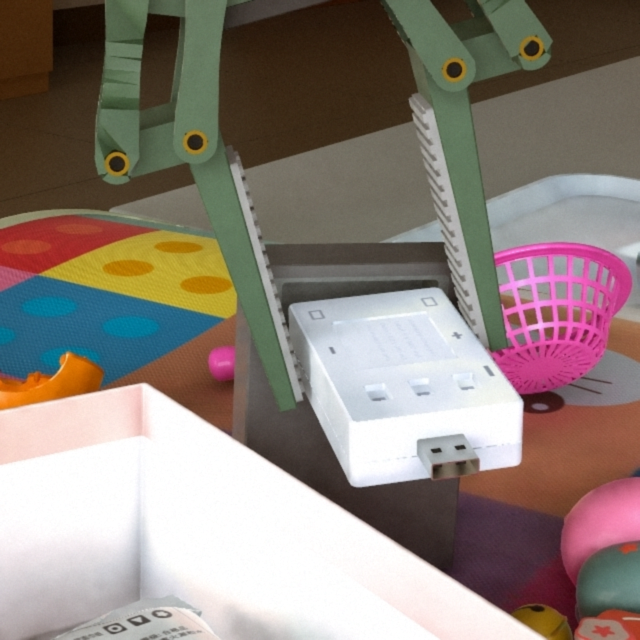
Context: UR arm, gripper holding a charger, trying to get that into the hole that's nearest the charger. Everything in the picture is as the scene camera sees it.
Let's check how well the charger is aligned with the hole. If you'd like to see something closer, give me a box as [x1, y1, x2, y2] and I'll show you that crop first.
[240, 230, 550, 540]
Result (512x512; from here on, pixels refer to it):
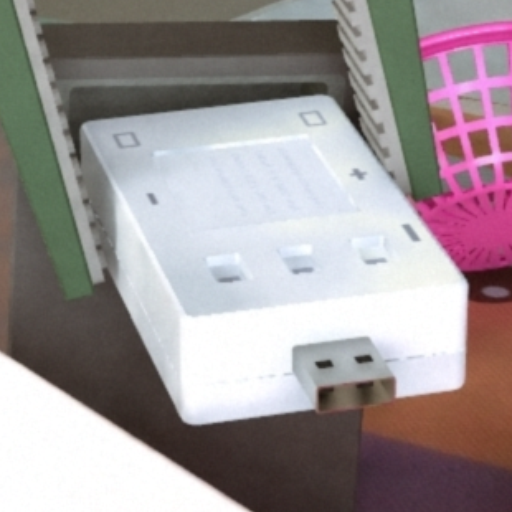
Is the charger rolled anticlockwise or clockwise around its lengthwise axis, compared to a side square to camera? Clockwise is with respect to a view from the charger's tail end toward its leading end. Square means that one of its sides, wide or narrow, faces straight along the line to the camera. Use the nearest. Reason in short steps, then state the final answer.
Across its leading end, its midline runs from (79, 168) to (329, 139)
Square to the camera, that would run from (95, 220) to (315, 87)
So it's rolled about 28° clockwise
Answer: Clockwise
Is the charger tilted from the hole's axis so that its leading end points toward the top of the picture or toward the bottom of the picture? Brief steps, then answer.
Leading end at (205, 153)
50 mm back along its center line: (285, 286)
If it were straight, that would be at (281, 259)
The difference has a component of 28.2 px toward the bottom of the picture
At about 6.0 px/mm, that's 28.2 / 6.0 = 4.7 mm
Its tail end leans asin(4.7 / 50) = 5° that way, so its leading end points toward the top of the picture
Answer: Up
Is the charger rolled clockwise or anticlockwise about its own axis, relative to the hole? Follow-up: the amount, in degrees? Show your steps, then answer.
Across its leading end, its midline runs from (79, 168) to (329, 139)
Matched to the hole, that would run from (79, 158) to (328, 149)
So it's rolled about 5° anticlockwise
Answer: Anticlockwise, 5°
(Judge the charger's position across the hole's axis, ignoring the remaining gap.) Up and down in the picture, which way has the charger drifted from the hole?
Down
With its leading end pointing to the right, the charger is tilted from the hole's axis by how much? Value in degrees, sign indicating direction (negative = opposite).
-1
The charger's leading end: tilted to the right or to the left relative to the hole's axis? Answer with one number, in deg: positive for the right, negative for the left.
-1
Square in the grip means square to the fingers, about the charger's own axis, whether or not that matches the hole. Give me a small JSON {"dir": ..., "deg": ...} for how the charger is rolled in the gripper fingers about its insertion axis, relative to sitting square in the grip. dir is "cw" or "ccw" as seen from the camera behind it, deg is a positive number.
{"dir": "cw", "deg": 13}
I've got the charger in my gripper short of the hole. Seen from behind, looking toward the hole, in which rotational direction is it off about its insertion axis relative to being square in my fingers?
Clockwise
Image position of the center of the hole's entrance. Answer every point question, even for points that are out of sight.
(197, 137)
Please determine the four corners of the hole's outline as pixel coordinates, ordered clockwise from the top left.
(69, 86), (328, 81), (320, 187), (65, 194)
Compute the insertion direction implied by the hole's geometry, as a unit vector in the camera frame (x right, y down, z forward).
[-0.21, -0.32, 0.92]
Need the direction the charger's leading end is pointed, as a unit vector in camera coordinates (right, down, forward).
[-0.23, -0.41, 0.88]
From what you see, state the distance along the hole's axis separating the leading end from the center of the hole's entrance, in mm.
3.9 mm
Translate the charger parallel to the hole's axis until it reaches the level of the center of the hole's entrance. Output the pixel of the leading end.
(200, 146)
